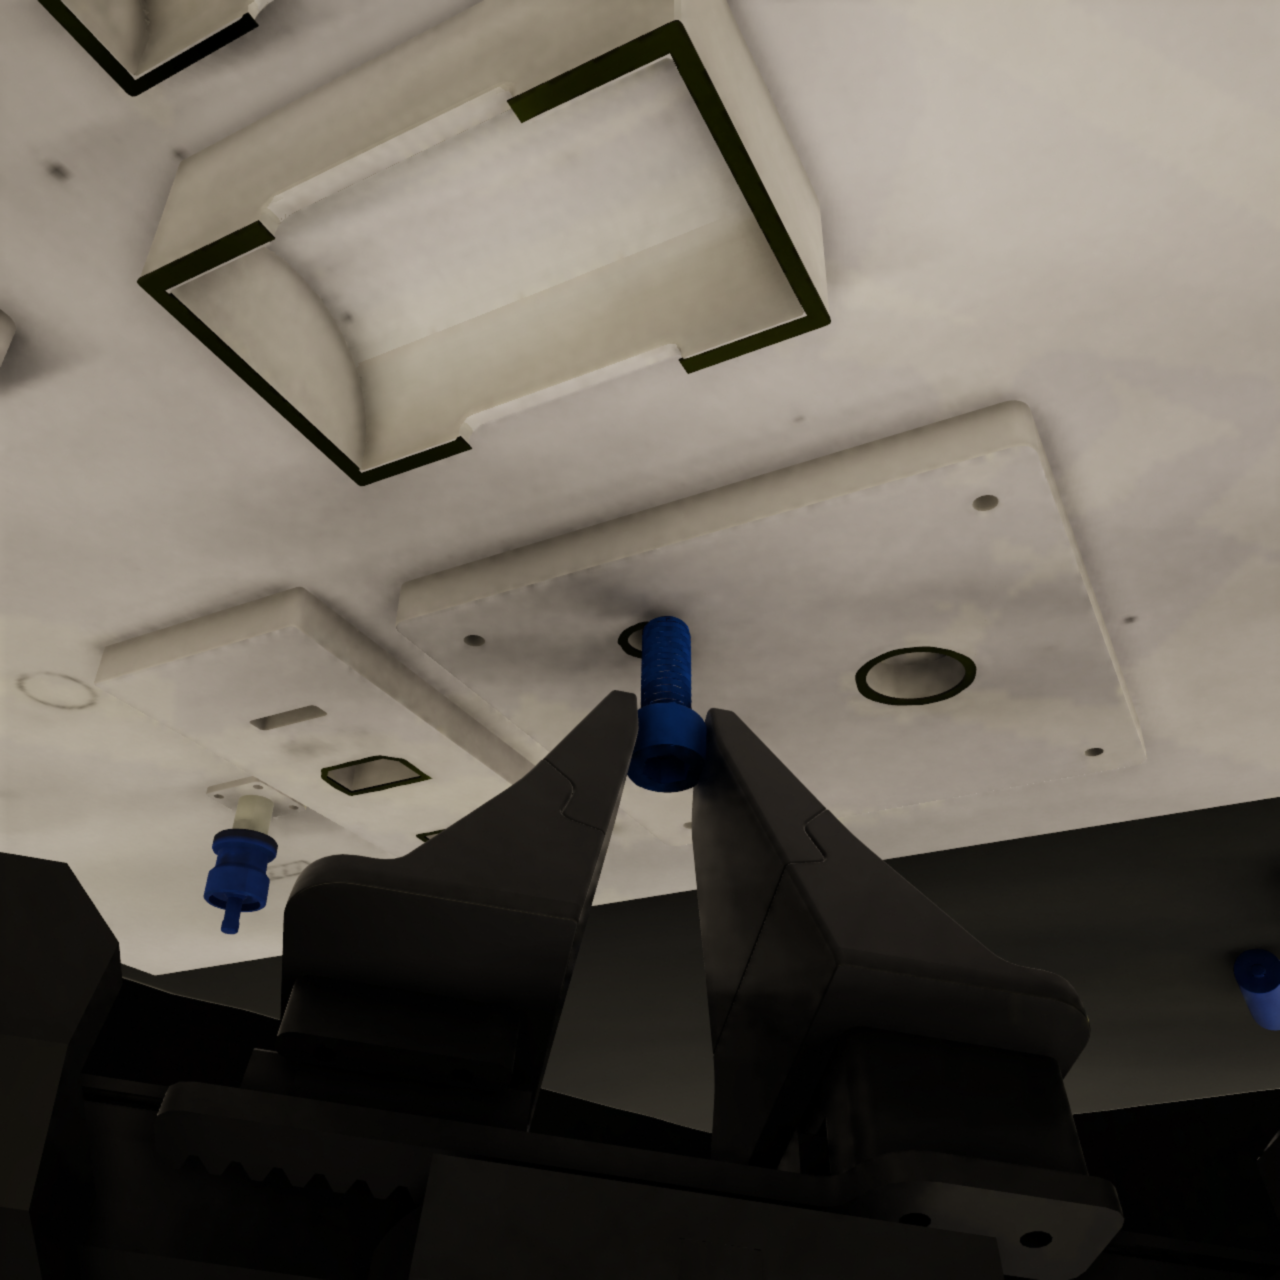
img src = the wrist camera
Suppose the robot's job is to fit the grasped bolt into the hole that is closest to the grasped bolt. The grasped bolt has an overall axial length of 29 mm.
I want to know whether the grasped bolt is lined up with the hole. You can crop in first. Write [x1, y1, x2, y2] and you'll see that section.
[530, 480, 850, 800]
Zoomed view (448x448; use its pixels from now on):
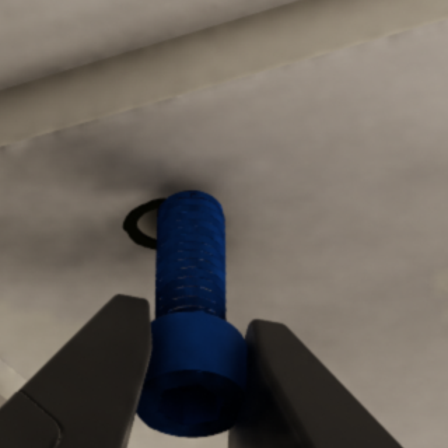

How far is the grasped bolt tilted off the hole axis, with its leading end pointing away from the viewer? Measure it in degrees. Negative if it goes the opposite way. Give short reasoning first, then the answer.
Leading end at (190, 213)
20 mm back along its center line: (190, 343)
If it were straight, that would be at (188, 361)
The difference has a component of 15.4 px toward the viewer
At about 4.1 px/mm, that's 15.4 / 4.1 = 3.8 mm
Its back end leans asin(3.8 / 20) = 11° that way, so its leading end points away from the viewer
Answer: +11

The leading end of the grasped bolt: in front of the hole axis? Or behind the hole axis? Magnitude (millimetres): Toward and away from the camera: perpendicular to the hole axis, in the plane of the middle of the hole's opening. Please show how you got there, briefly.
Leading end at (190, 213), hole at (172, 225)
Gap along the axis ≈ 3.5 mm
Pushed straight in, it lands at (191, 189)
Its miss has a component of 36.5 px toward the viewer
Scale that way ≈ 4.34 px/mm
Offset = 36.5 / 4.34 = 8.4 mm
Answer: 8.4 mm in front
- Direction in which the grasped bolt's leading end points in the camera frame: [0.02, -0.73, 0.68]
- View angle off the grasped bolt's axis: 47°
